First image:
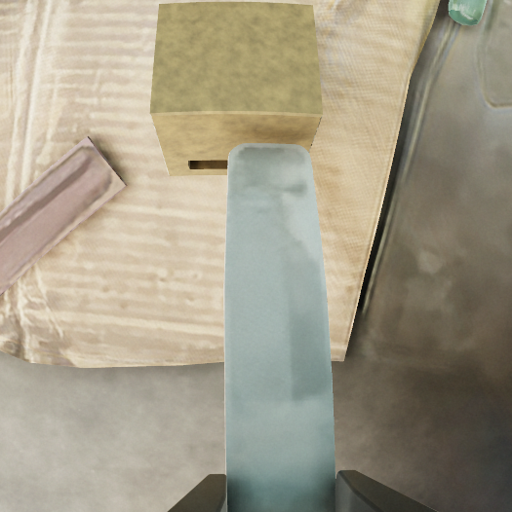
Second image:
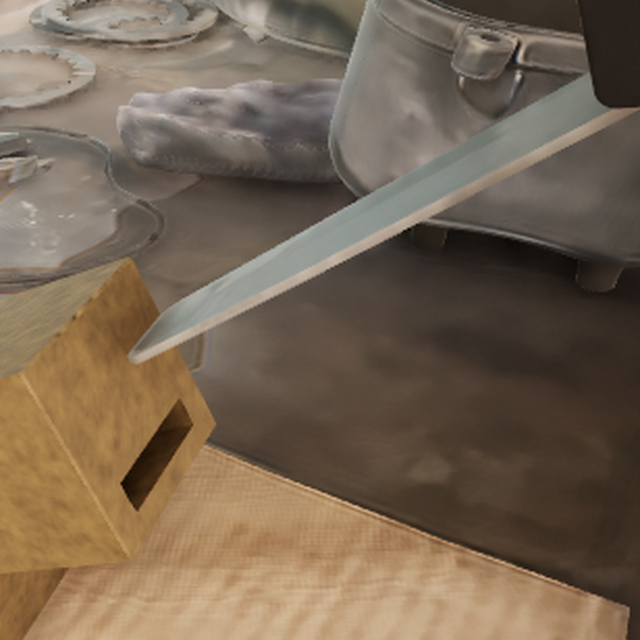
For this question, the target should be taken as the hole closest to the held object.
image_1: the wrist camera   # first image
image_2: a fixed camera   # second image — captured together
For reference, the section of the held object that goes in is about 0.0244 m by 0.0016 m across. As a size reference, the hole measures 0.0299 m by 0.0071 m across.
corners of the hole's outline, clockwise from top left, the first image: (187, 160), (281, 160), (279, 169), (188, 169)
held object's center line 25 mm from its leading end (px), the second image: (243, 285)
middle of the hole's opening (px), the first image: (234, 164)
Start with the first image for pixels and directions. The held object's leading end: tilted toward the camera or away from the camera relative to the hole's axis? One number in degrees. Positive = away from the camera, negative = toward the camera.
11
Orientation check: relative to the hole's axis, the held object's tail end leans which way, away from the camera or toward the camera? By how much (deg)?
11 degrees toward
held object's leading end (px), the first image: (270, 144)
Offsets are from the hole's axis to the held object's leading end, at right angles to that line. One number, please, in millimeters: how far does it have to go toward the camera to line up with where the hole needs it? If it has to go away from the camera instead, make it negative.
-19.9 mm
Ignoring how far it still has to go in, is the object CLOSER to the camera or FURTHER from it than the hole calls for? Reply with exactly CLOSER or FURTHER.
CLOSER
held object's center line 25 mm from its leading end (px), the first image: (274, 218)
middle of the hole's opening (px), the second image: (159, 452)
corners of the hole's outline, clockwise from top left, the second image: (179, 396), (194, 424), (136, 513), (119, 484)
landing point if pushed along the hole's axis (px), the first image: (269, 136)
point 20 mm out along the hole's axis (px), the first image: (234, 221)
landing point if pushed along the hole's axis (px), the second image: (133, 341)
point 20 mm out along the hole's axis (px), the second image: (246, 437)
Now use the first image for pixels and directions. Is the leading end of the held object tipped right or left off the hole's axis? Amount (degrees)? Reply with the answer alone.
1 degree left
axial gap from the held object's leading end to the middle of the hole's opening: 2.8 mm
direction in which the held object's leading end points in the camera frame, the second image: [-0.69, 0.33, 0.64]
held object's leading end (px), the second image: (145, 338)
